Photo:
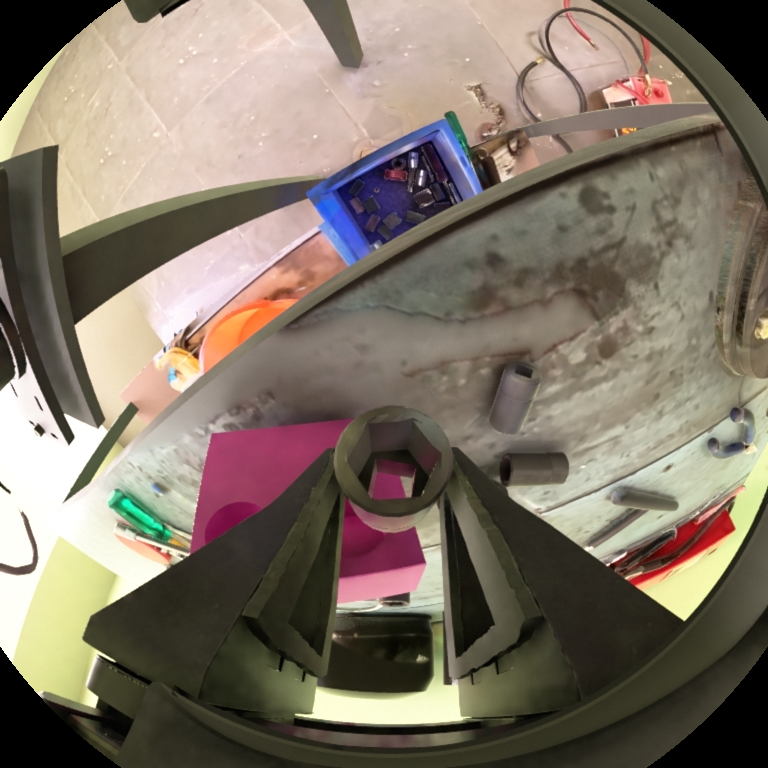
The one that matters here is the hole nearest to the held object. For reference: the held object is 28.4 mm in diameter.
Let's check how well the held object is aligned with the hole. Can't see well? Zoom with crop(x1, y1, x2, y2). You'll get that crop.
crop(250, 360, 500, 610)
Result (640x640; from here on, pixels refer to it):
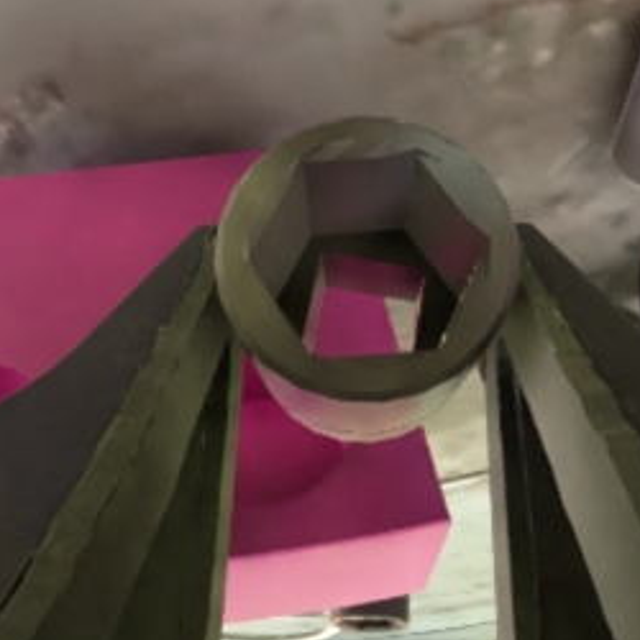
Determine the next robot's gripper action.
Swing the held object's rear end 3° right and 20° away from the camera, pivoting on its leading end. Shift the held object 0.0163 m left and 0.0017 m away from the camera. Then push it straight in.
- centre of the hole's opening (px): [253, 416]
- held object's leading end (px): [362, 338]
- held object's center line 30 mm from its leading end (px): [366, 274]
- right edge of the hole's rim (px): [352, 413]
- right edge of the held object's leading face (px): [467, 331]
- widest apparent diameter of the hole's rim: 196 px
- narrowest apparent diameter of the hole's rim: 169 px
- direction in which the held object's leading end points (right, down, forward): [0.01, 0.53, 0.85]
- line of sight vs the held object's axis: 13°
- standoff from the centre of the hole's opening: 0.0253 m
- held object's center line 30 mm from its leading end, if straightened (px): [373, 187]
